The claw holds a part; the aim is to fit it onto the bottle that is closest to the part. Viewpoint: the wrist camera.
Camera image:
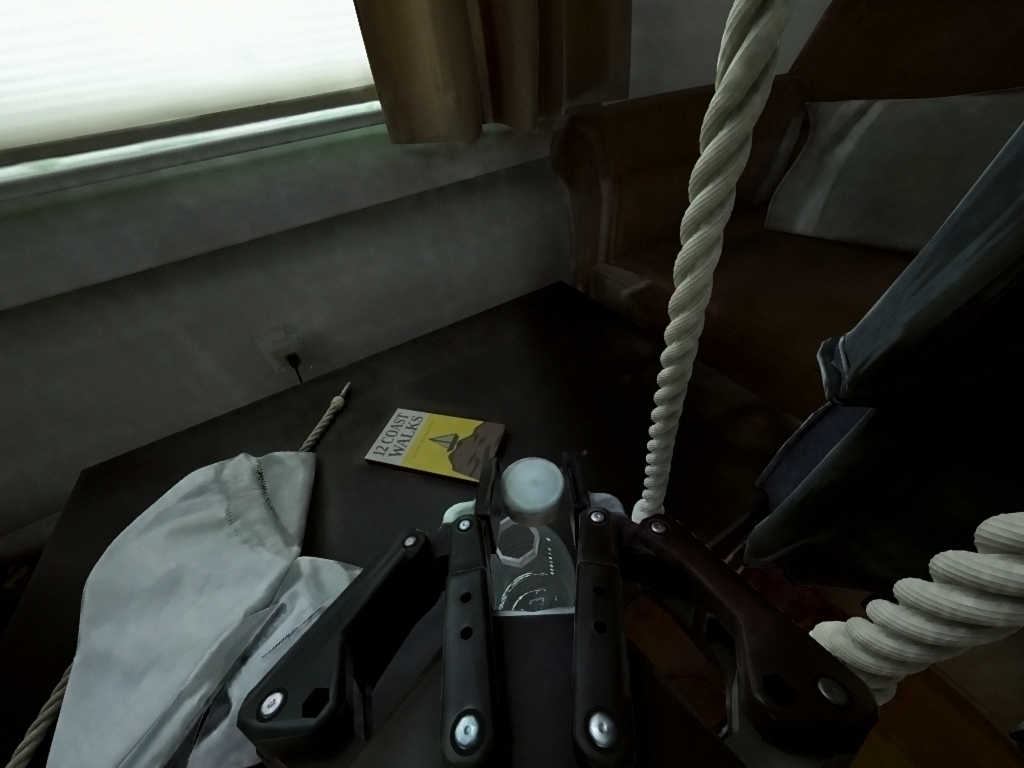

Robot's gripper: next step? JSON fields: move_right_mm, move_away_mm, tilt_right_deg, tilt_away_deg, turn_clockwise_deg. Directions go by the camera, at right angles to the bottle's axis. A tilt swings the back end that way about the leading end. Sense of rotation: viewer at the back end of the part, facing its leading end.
{"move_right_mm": -12.7, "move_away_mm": -4.0, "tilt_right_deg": 0, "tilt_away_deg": -4, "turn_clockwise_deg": 0}
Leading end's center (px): (533, 497)
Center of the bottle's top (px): (515, 536)
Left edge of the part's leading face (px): (502, 504)
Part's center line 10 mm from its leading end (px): (531, 484)
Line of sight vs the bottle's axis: 23 deg
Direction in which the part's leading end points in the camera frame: [0.13, 0.77, 0.63]
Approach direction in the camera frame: [0.12, 0.72, 0.68]
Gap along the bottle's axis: 28.2 mm
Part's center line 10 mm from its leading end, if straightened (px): (531, 486)
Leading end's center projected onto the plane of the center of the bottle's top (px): (537, 523)
